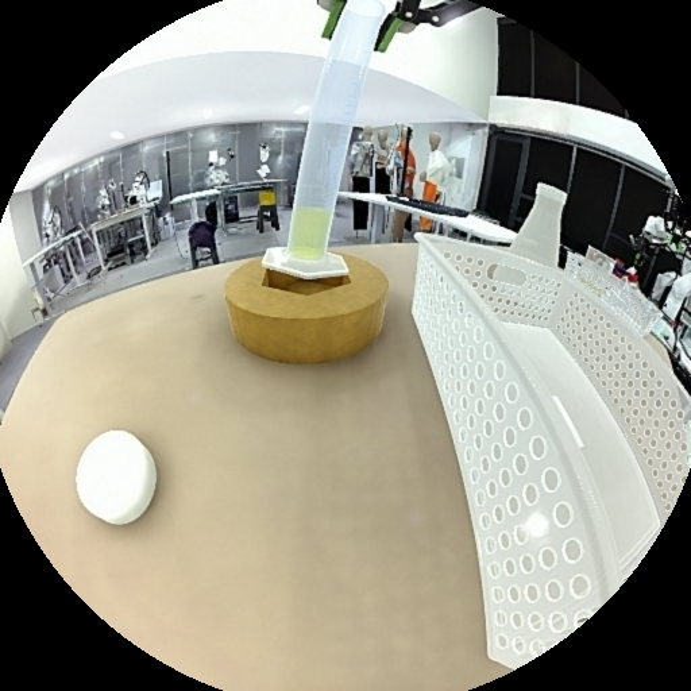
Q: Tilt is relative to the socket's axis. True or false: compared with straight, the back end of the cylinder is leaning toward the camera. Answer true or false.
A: false
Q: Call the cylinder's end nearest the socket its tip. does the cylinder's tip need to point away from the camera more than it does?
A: yes
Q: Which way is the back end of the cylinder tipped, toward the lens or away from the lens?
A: Away from the lens
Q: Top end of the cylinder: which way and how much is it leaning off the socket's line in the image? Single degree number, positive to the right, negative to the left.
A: 8°
